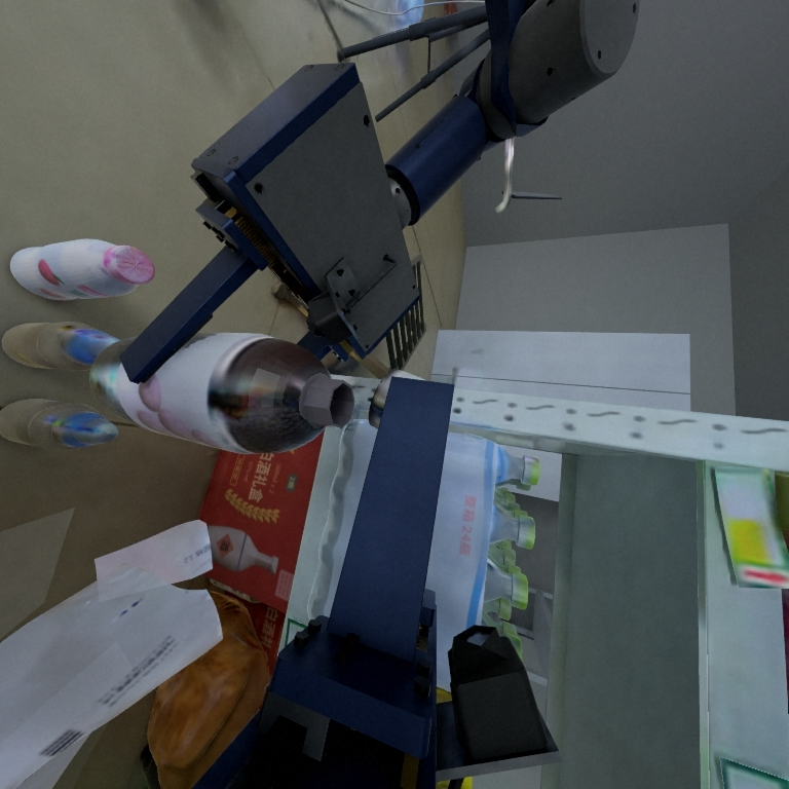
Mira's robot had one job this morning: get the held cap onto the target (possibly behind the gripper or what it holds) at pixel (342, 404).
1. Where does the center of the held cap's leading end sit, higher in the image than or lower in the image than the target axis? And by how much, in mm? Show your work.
Leading end at x=385, y=397, target at x=342, y=404
Gap along the axis ≈ 24.1 mm
Pushed straight on, it lands at x=344, y=393
Its miss has a component of 11.7 px toward the top of the picture
Scale that way ≈ 1.85 px/mm
Offset = 11.7 / 1.85 = 6.3 mm
=> 6.3 mm higher

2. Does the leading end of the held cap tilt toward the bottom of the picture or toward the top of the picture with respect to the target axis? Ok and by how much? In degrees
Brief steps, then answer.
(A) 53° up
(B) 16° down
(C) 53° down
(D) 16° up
Leading end at x=385, y=397
10 mm back along its center line: x=403, y=405
If it were straight, that would be at x=404, y=400
The difference has a component of 5.5 px toward the bottom of the picture
At about 2.01 px/mm, that's 5.5 / 2.01 = 2.7 mm
Its rear end leans asin(2.7 / 10) = 16° that way, so its leading end points toward the top of the picture
=> D

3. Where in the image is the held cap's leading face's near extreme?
x=373, y=395

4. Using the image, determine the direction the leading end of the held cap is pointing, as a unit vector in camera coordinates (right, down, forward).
[-0.87, -0.37, 0.33]
